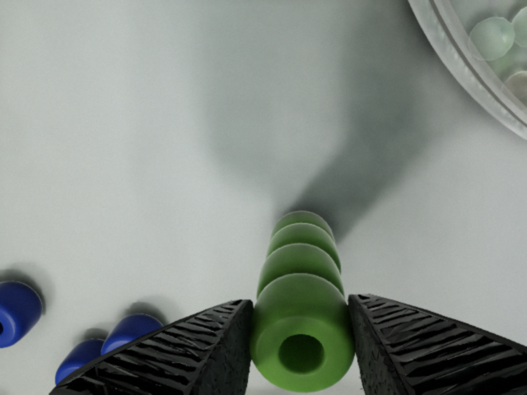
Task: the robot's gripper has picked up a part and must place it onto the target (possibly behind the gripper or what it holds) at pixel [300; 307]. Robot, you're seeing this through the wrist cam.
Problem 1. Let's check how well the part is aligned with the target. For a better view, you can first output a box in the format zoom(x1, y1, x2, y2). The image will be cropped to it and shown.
zoom(240, 220, 410, 390)
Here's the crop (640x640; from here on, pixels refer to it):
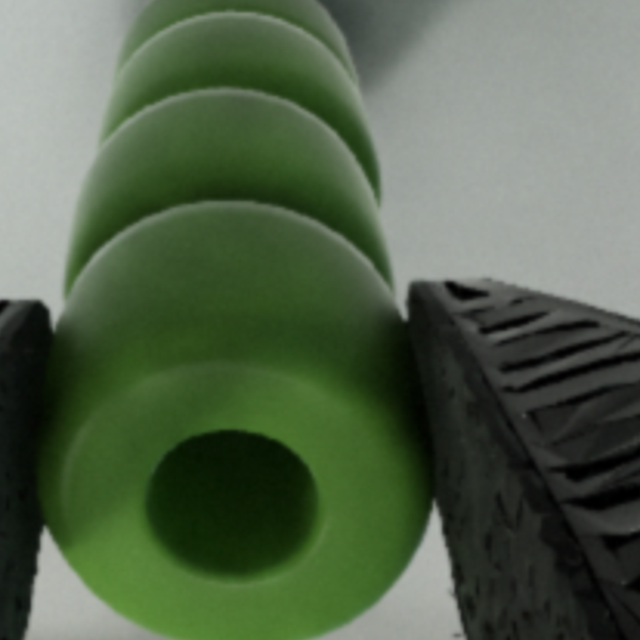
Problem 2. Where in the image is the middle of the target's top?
(229, 330)
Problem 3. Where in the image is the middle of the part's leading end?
(229, 339)
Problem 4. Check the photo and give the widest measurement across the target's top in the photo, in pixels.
323
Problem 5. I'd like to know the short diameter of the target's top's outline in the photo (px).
275
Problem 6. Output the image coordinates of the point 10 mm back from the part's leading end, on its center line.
(231, 419)
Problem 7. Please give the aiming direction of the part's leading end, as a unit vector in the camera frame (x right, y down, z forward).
[0.08, -0.31, 0.95]
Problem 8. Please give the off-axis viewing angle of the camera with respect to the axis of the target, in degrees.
34
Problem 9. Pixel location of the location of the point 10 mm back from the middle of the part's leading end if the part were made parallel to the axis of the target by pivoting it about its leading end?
(233, 419)
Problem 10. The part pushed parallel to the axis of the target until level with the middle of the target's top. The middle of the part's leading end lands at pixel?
(229, 327)
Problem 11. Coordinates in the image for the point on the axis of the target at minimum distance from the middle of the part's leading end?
(229, 341)
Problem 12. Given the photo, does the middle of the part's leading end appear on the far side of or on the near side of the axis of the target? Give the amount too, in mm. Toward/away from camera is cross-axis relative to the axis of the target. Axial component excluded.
0.2 mm to the near side
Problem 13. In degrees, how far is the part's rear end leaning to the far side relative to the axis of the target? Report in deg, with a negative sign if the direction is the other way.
0
